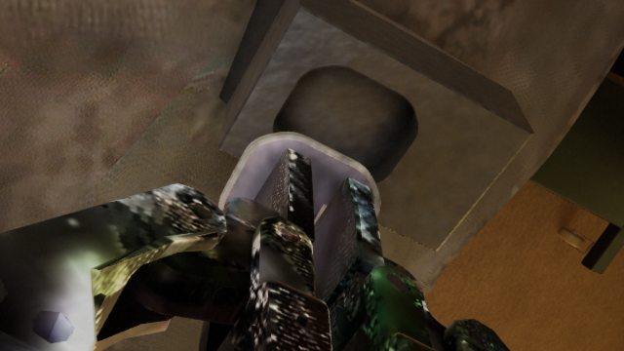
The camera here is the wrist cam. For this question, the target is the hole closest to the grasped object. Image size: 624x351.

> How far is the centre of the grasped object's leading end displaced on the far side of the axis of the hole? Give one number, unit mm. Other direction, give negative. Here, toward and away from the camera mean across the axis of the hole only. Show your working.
Leading end at (299, 202), hole at (345, 129)
Gap along the axis ≈ 38.4 mm
Pushed straight in, it lands at (300, 135)
Its miss has a component of 4.3 px away from the camera
Scale that way ≈ 2.82 px/mm
Offset = 4.3 / 2.82 = 1.5 mm
Answer: 1.5
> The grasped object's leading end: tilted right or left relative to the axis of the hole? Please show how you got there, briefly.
Leading end at (299, 202)
10 mm back along its center line: (303, 217)
If it were straight, that would be at (299, 224)
The difference has a component of 4.4 px right
At about 3.89 px/mm, that's 4.4 / 3.89 = 1.1 mm
Its tail end leans asin(1.1 / 10) = 6° that way, so its leading end points left
Answer: Left
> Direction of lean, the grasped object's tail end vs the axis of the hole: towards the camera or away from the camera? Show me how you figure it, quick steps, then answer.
Leading end at (299, 202)
10 mm back along its center line: (303, 217)
If it were straight, that would be at (299, 224)
The difference has a component of 6.4 px towards the camera
At about 3.19 px/mm, that's 6.4 / 3.19 = 2.0 mm
Its tail end leans asin(2.0 / 10) = 12° that way, so its leading end points away from the camera
Answer: Towards
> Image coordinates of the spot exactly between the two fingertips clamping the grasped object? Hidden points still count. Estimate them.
(308, 200)
